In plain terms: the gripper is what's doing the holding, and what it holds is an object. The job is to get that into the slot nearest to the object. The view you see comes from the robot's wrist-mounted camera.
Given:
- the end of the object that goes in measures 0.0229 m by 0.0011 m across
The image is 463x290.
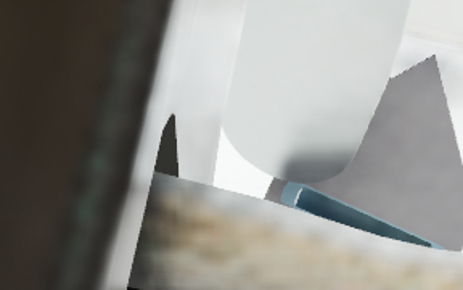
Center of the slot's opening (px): [363, 224]
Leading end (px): [273, 174]
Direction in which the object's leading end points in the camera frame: [-0.18, 0.49, 0.85]
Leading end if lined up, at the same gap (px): [368, 215]
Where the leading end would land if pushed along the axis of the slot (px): [270, 184]
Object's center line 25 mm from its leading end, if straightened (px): [287, 125]
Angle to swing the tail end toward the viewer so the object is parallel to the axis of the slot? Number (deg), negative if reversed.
0.7
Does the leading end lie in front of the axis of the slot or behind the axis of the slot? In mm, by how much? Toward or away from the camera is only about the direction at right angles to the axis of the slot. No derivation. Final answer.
0.3 mm behind
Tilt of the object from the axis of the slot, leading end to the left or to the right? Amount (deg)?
0.3° left
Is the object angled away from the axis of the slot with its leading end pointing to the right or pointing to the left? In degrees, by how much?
0.3° left
